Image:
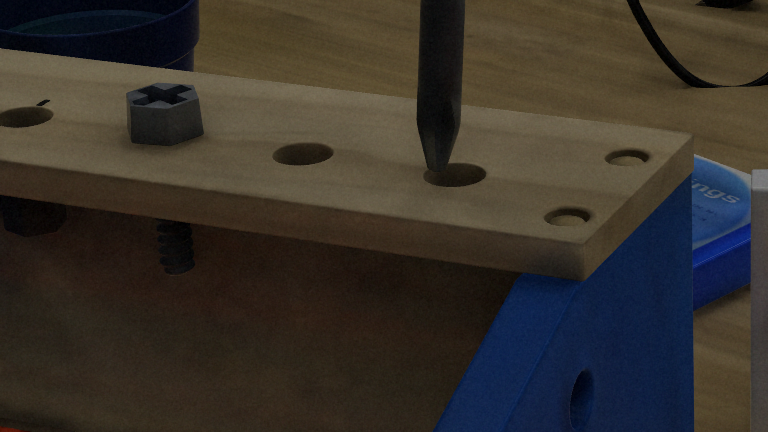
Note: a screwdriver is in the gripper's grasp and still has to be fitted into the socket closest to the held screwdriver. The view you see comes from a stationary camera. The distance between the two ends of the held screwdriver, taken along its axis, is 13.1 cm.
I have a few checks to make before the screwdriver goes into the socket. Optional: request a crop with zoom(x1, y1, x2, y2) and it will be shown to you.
zoom(340, 50, 530, 240)
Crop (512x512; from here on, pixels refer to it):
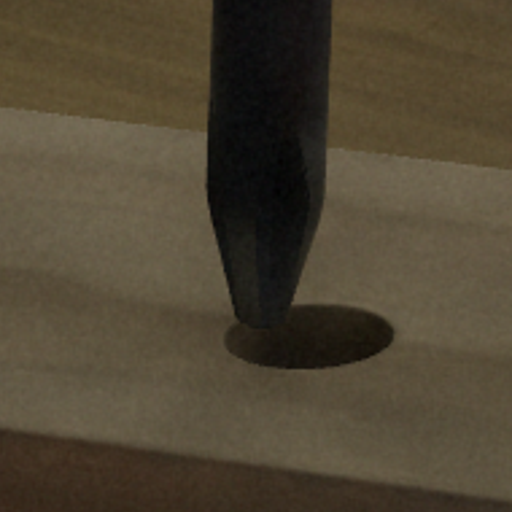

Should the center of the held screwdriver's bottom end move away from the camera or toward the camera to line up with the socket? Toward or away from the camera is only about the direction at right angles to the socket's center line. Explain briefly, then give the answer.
Lower end at (260, 323), socket at (308, 335)
Gap along the axis ≈ 2.4 mm
Pushed straight in, it lands at (261, 348)
Its miss has a component of 11.1 px toward the camera
Scale that way ≈ 4.37 px/mm
Offset = 11.1 / 4.37 = 2.5 mm
So: away

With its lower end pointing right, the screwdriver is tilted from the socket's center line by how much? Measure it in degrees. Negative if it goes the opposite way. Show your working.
Lower end at (260, 323)
20 mm back along its center line: (268, 104)
If it were straight, that would be at (250, 107)
The difference has a component of 18.4 px right
At about 11.67 px/mm, that's 18.4 / 11.67 = 1.6 mm
Its rear end leans asin(1.6 / 20) = 5° that way, so its lower end points left
So: -5
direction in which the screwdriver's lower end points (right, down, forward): [-0.03, 0.93, 0.36]
